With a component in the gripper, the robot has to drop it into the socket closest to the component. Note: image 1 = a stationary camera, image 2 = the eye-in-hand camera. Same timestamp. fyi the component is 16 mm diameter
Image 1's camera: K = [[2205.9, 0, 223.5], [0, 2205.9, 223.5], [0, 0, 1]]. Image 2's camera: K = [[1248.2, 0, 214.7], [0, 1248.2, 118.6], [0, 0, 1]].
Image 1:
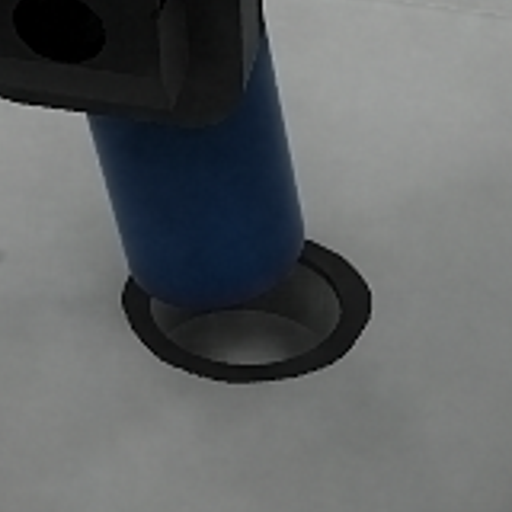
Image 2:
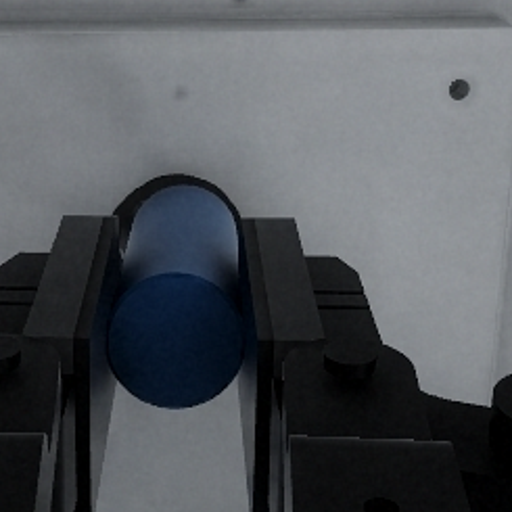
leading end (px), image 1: (216, 245)
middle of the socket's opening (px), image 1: (245, 301)
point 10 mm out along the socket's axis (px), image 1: (248, 212)
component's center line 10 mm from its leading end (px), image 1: (197, 165)
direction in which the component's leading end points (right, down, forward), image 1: [0.16, 0.70, 0.70]
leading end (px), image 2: (184, 235)
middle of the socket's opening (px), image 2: (174, 241)
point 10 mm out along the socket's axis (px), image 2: (184, 266)
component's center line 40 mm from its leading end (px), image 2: (177, 316)
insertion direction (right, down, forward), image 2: [-0.18, -0.29, 0.94]
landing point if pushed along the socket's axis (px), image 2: (179, 223)
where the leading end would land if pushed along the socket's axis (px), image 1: (215, 292)
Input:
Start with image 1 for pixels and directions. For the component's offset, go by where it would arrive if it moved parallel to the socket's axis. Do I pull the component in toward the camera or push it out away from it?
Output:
Pull it in toward the camera, 1.3 mm.
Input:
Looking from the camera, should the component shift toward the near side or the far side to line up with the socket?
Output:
Near side
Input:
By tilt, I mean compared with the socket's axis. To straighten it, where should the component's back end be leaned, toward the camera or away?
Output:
It should be leaned away from the camera.
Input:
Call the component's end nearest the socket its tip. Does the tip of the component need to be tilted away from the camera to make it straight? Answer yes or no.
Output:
no
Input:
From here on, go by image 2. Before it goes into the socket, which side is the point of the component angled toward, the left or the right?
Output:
It's angled toward the right.
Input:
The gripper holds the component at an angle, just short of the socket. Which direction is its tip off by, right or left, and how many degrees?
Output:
Right, 6 degrees
